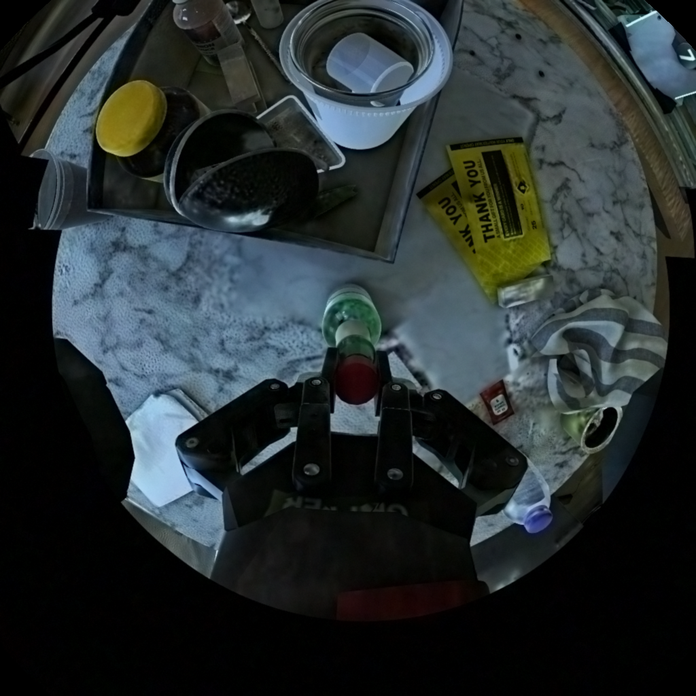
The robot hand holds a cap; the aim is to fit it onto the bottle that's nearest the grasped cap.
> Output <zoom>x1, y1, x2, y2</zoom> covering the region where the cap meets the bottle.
<zoom>320, 320, 420, 420</zoom>
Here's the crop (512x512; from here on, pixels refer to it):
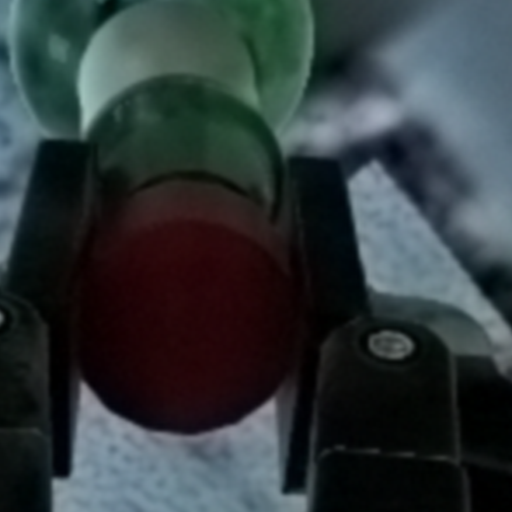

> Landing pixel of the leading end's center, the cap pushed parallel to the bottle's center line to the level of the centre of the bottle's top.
(184, 274)

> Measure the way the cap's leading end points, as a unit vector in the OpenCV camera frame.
[0.04, -0.26, 0.96]

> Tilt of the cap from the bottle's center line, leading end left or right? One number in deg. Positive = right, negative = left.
3

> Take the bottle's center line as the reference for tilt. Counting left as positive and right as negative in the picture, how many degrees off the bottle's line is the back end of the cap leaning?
3°

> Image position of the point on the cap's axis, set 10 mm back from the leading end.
(184, 314)

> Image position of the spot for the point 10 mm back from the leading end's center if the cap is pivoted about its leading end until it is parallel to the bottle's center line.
(189, 320)

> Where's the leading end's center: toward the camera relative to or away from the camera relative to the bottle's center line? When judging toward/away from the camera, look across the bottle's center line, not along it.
Away

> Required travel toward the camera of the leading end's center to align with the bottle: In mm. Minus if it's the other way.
3.5

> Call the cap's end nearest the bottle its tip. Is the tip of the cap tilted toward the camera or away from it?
away

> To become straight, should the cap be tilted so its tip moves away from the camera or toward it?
It should be tilted so its tip moves toward the camera.

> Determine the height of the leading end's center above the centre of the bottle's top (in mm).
1.6 mm

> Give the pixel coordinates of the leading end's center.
(185, 280)

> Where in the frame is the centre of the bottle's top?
(187, 245)
